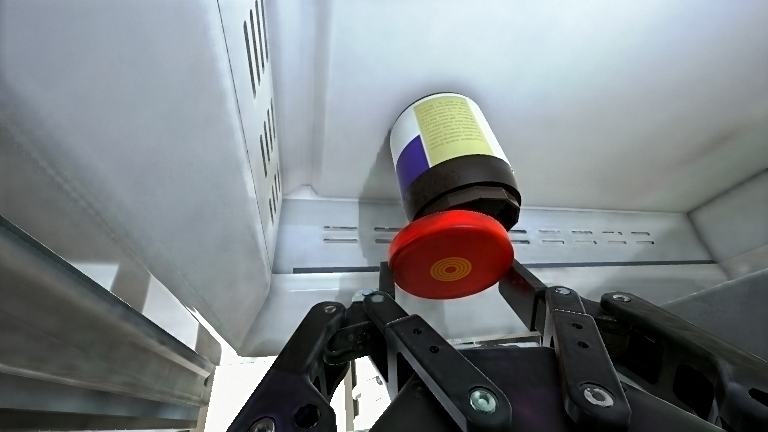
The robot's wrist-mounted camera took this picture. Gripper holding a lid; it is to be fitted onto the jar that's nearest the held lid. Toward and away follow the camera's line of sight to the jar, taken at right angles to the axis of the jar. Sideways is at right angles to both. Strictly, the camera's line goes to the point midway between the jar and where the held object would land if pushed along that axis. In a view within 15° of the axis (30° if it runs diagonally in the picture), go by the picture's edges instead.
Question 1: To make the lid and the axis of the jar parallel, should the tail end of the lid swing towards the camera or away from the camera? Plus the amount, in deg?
Away, 11.9°

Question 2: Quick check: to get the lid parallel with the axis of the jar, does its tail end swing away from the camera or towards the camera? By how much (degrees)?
Away, 11.9°

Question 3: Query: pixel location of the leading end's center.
[446, 252]

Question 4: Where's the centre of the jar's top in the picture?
[469, 229]

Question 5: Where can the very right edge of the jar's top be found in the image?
[520, 214]

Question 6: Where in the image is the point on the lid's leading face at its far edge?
[457, 282]

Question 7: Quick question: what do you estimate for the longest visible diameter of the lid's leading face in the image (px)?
121 px

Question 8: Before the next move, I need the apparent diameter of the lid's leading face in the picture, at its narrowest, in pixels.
73 px

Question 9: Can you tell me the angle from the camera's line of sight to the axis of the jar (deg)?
61.6°

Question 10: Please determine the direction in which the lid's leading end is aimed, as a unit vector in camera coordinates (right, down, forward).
[-0.02, -0.70, 0.72]

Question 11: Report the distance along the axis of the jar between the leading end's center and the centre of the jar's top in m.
0.0132 m

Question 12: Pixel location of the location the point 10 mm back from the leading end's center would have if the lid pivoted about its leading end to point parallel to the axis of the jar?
[451, 269]

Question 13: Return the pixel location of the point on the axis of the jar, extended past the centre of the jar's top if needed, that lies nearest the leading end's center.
[476, 249]

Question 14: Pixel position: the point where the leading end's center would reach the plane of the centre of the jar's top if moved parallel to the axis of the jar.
[441, 232]
